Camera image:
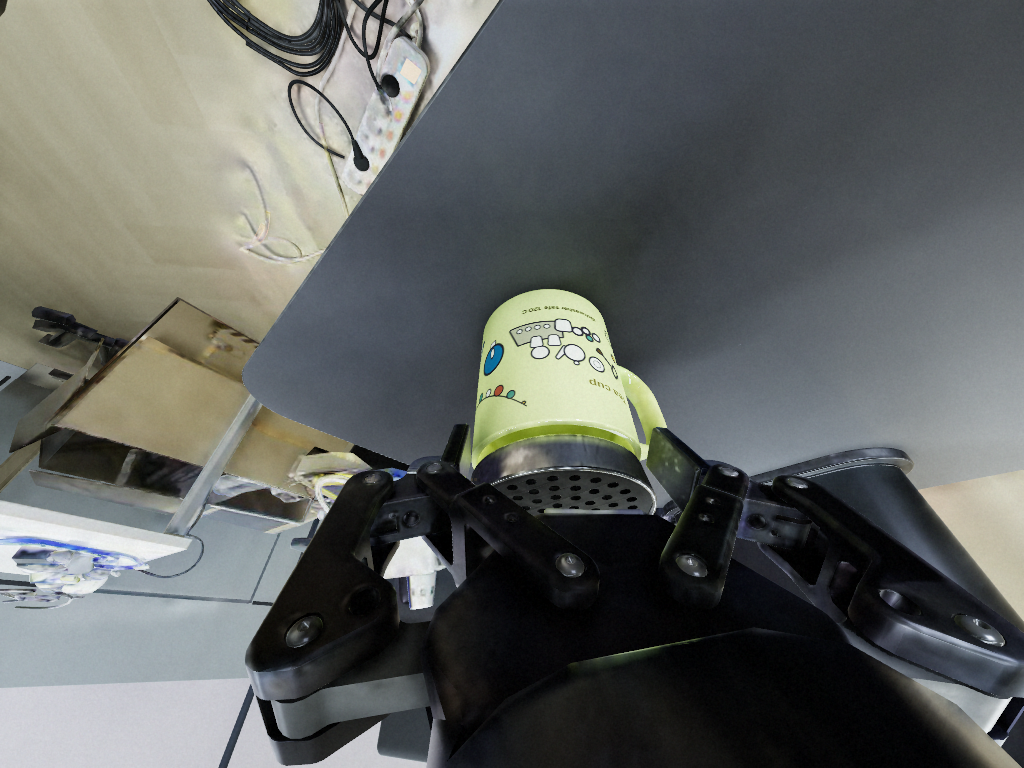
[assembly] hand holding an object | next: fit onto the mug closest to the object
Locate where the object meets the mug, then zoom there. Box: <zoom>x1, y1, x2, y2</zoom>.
<zoom>400, 340, 700, 640</zoom>
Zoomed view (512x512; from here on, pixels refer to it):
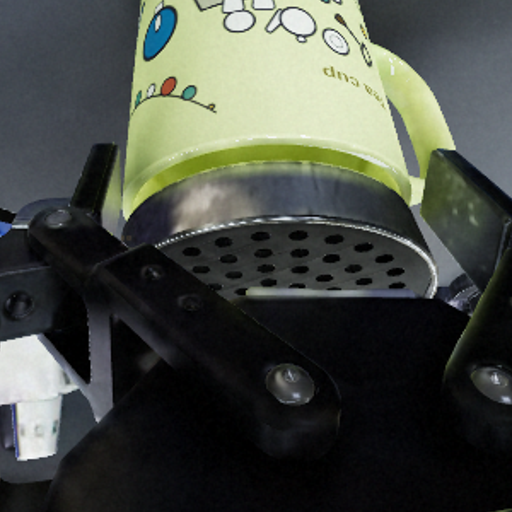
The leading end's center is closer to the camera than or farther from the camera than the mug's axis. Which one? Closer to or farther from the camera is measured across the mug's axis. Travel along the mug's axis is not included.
farther
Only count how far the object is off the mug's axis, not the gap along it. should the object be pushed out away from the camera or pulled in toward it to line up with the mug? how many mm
pulled in toward the camera, 3.9 mm
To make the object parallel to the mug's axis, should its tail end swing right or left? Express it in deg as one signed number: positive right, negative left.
-1
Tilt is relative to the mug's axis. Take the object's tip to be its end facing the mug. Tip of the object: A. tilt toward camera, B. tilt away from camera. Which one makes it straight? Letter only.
A
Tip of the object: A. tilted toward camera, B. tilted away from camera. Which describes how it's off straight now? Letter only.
B
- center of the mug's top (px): (265, 215)
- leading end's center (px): (265, 241)
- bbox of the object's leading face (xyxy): [123, 156, 412, 299]
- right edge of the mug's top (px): (413, 206)
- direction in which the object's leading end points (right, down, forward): [-0.01, -0.72, 0.70]
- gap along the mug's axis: 6.3 mm
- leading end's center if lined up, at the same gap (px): (267, 235)
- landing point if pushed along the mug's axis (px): (263, 221)
